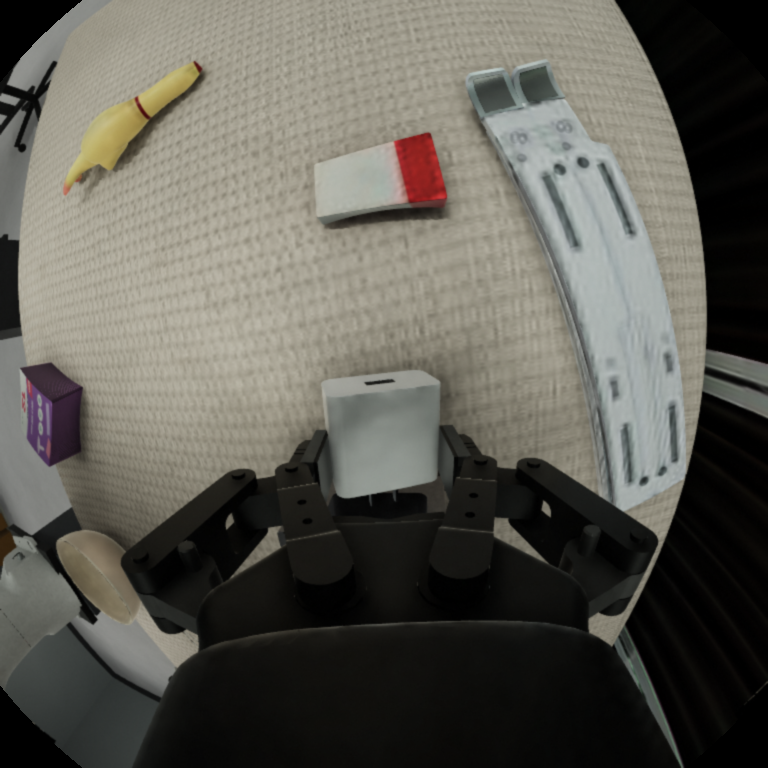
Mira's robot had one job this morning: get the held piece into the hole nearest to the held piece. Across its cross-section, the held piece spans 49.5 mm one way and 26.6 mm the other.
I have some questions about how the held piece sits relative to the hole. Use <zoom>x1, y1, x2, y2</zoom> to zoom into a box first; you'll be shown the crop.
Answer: <zoom>270, 340, 500, 570</zoom>
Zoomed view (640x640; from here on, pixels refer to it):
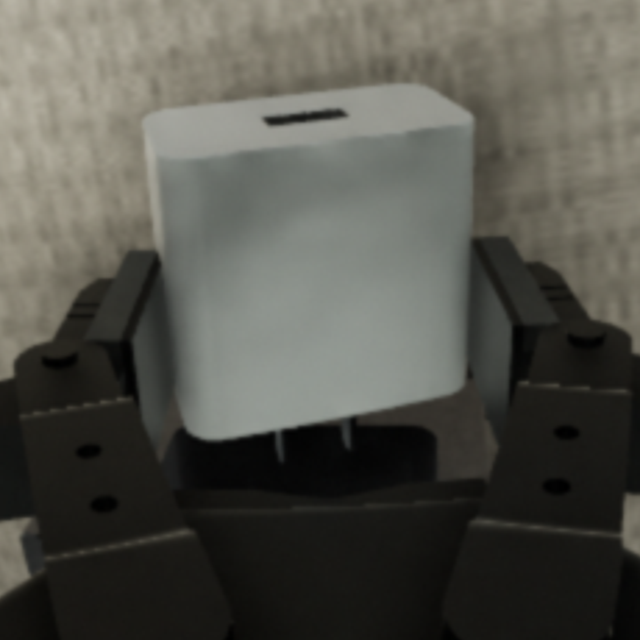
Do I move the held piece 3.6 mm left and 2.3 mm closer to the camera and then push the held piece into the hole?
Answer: No. Tilt the held piece's rear end 4° farther from the camera, pivoting on its leading end. Twist it 22° clockwise, as seen from its rear end. Then make that move, and slide it straight in.
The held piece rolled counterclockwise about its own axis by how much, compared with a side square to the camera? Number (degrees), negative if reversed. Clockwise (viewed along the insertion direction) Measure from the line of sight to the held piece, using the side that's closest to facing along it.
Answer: 15
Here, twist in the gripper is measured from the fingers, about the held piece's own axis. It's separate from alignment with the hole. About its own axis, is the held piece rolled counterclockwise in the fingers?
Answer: Yes
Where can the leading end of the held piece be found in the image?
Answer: (317, 453)
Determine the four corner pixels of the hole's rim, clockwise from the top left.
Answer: (179, 420), (436, 424), (439, 511), (143, 501)
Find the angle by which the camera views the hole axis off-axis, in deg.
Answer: 56
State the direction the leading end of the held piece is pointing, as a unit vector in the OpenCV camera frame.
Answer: [0.03, 0.96, 0.29]
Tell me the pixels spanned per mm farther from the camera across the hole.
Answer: 3.0
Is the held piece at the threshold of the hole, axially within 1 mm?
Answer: Yes
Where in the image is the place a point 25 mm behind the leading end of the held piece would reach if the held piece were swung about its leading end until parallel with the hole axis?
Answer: (311, 334)
